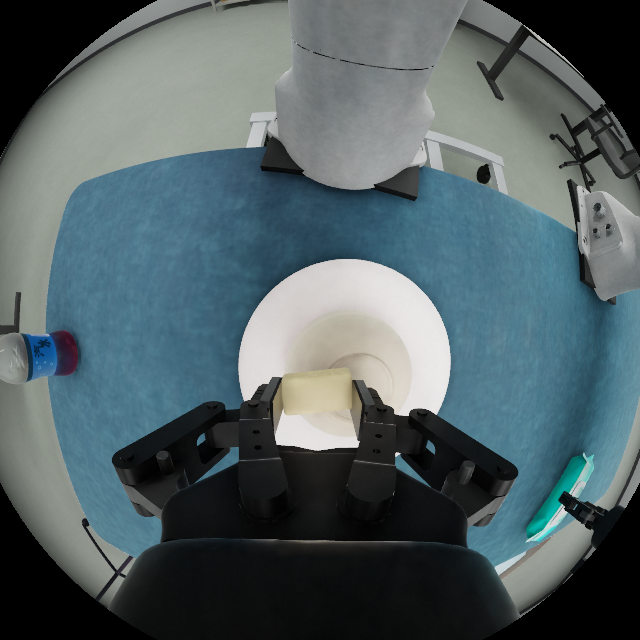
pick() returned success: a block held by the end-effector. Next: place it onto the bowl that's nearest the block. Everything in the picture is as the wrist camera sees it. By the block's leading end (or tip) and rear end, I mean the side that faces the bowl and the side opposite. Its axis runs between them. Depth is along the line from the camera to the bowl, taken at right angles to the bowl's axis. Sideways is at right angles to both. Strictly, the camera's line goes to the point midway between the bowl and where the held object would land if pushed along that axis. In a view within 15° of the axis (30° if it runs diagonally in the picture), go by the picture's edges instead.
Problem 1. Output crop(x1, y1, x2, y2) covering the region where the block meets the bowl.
crop(180, 240, 430, 490)
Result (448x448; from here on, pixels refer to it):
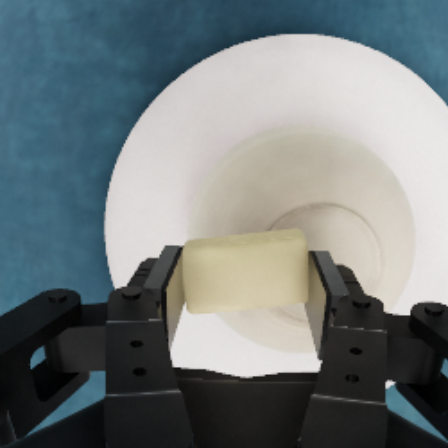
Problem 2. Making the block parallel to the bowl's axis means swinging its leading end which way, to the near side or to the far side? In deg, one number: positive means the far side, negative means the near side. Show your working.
If it were straight, the block would be seen about 15° from end-on
It's seen about 19° from end-on
Its rear end leans 19 - 15 = 4° to the far side, so its leading end points to the near side
Answer: 4
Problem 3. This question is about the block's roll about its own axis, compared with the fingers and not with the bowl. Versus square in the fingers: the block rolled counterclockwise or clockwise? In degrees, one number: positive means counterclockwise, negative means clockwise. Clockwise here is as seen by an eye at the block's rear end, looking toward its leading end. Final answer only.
9
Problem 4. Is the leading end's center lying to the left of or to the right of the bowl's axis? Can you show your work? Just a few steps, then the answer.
Leading end at x=245, y=264, bowl at x=319, y=266
Gap along the axis ≈ 8.6 mm
Pushed straight on, it lands at x=245, y=258
Its miss has a component of 67.4 px left
Scale that way ≈ 2.61 px/mm
Offset = 67.4 / 2.61 = 25.8 mm
Answer: left
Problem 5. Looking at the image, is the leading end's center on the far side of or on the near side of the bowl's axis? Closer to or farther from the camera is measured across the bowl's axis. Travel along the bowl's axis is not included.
near side
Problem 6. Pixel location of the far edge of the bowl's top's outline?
x=338, y=321
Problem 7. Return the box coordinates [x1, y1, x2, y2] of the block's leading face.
[182, 226, 306, 299]
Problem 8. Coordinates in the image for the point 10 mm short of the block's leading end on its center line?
x=245, y=274
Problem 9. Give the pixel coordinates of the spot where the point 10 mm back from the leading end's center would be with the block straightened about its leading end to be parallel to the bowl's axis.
x=245, y=272
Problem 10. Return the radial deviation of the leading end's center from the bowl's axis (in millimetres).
29.2
